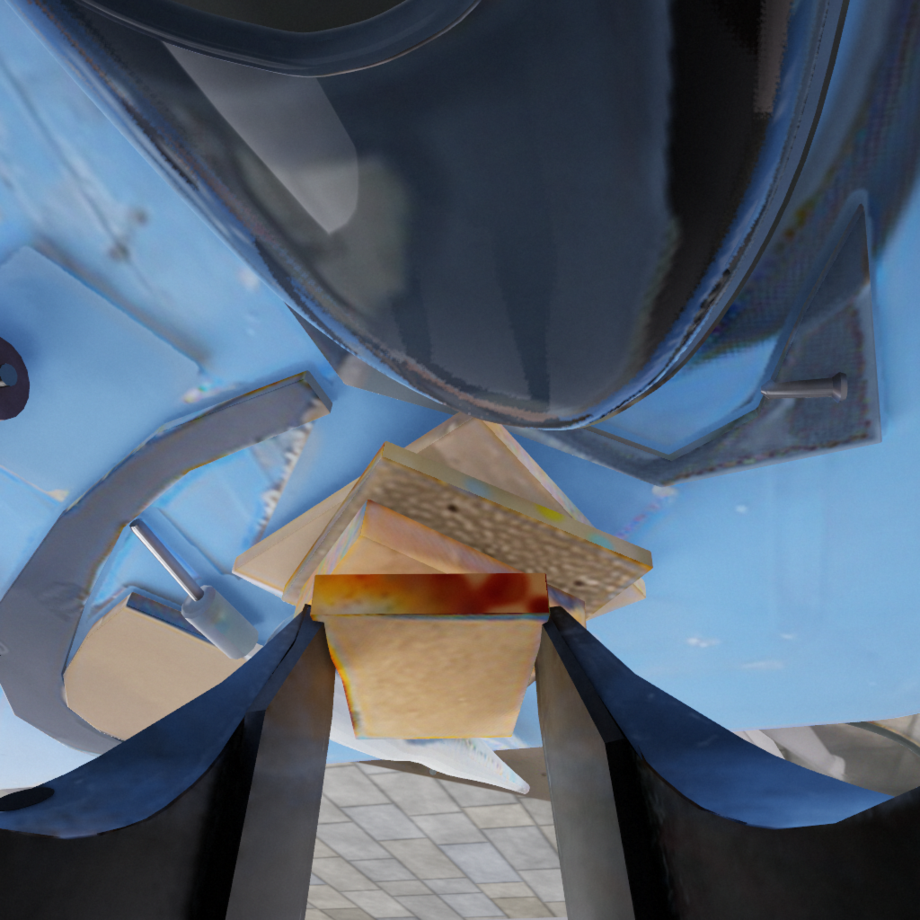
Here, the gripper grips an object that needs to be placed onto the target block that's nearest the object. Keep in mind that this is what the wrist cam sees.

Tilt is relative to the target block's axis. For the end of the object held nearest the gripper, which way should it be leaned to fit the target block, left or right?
left
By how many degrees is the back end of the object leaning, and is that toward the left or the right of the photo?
5°, toward the right.
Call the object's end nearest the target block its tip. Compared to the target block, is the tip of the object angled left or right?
Left.
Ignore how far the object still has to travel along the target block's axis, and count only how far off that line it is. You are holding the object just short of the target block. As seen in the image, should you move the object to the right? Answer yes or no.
Yes
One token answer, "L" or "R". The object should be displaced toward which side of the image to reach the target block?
R
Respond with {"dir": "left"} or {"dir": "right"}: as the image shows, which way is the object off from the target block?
{"dir": "left"}
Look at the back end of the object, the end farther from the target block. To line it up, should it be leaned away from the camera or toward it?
Toward it
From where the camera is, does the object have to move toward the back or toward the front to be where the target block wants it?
back
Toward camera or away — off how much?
2.1 mm toward the camera.
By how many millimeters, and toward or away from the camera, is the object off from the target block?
2.1 mm toward the camera.
